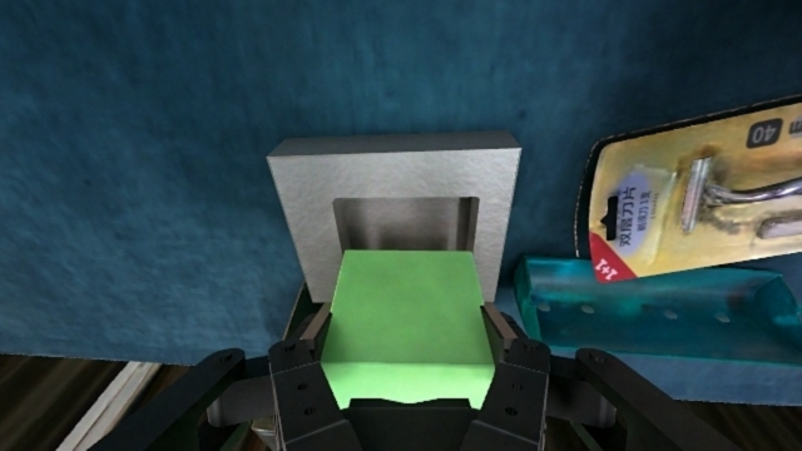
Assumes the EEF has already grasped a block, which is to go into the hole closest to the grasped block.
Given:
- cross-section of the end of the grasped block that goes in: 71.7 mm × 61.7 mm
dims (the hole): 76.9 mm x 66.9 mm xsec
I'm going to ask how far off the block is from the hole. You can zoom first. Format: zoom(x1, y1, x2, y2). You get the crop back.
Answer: zoom(280, 90, 610, 420)
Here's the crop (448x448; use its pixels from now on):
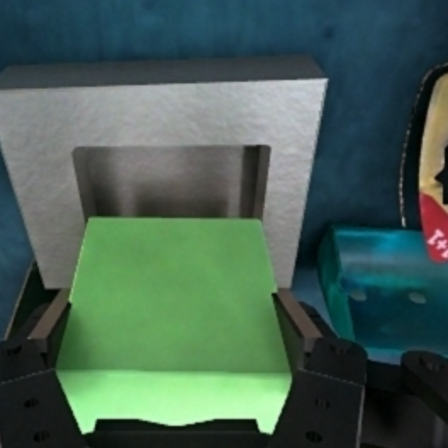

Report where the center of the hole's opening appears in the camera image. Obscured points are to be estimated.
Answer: (172, 214)

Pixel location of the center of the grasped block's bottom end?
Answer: (173, 266)

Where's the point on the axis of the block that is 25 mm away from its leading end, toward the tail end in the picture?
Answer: (171, 313)

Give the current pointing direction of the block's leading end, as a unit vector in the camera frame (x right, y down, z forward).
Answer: [0.05, -0.60, 0.80]

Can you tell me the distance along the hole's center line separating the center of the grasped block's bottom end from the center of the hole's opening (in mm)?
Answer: 4 mm

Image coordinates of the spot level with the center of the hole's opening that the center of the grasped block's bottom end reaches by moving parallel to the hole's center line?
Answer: (173, 260)

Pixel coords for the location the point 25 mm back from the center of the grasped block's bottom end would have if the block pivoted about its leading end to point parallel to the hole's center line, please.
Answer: (171, 312)

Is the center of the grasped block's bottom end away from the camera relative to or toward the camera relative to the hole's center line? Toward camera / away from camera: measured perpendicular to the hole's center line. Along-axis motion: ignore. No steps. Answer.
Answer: Away

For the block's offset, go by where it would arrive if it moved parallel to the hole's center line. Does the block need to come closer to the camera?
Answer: Yes.

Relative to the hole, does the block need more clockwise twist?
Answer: No.

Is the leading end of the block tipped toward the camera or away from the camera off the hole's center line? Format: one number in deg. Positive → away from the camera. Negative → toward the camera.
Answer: -2.3

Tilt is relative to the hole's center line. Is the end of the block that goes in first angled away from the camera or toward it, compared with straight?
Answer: toward
